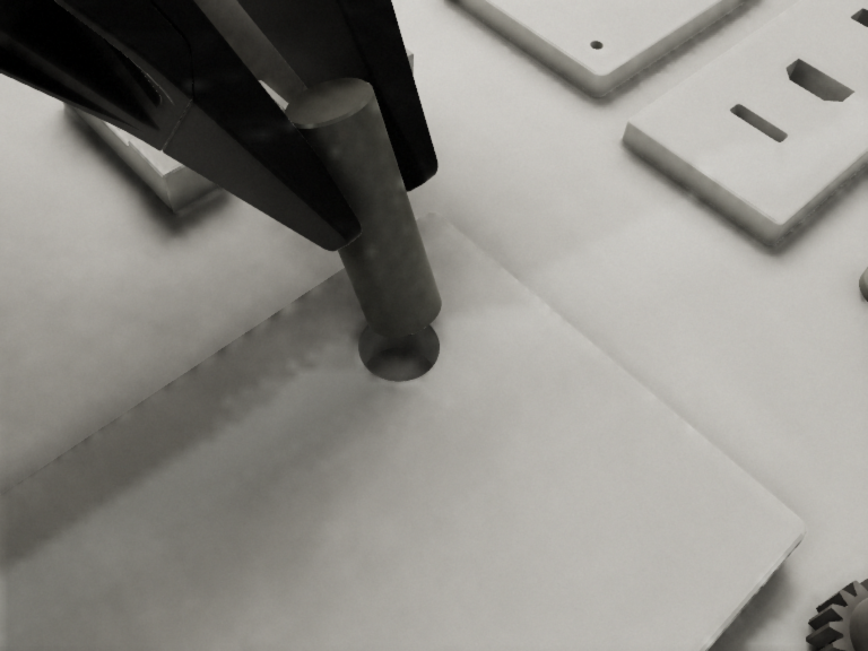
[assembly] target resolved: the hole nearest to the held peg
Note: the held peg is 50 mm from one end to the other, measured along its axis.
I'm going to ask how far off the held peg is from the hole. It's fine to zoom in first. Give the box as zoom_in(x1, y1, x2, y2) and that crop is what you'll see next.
zoom_in(140, 20, 600, 480)
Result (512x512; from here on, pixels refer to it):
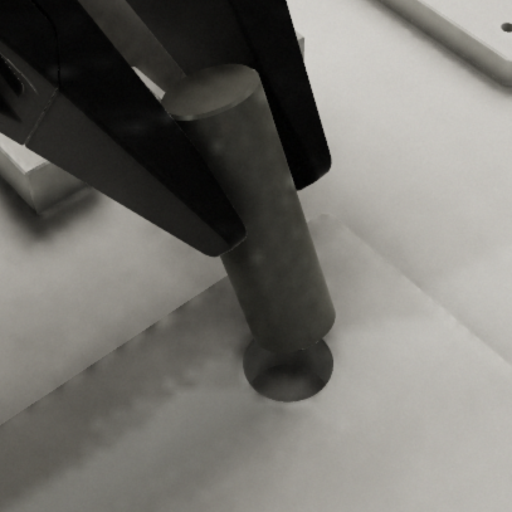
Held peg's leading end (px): (294, 324)
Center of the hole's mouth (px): (288, 362)
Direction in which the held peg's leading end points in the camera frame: [0.24, 0.72, 0.65]
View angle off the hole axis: 33°
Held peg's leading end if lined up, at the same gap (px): (288, 350)
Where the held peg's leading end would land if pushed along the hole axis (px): (294, 337)
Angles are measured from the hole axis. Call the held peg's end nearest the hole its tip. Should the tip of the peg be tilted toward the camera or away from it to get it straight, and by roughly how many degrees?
Away from the camera, 14°
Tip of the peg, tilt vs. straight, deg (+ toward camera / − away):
14°
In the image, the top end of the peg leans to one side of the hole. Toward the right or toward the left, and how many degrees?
Toward the left, 16°
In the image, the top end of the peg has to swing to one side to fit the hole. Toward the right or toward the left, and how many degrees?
Toward the right, 16°
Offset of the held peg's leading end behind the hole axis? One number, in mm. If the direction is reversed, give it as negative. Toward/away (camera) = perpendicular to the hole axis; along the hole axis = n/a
6
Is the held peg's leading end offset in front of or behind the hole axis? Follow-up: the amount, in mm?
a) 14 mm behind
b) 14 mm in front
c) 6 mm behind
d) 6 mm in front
c
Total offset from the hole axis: 6 mm
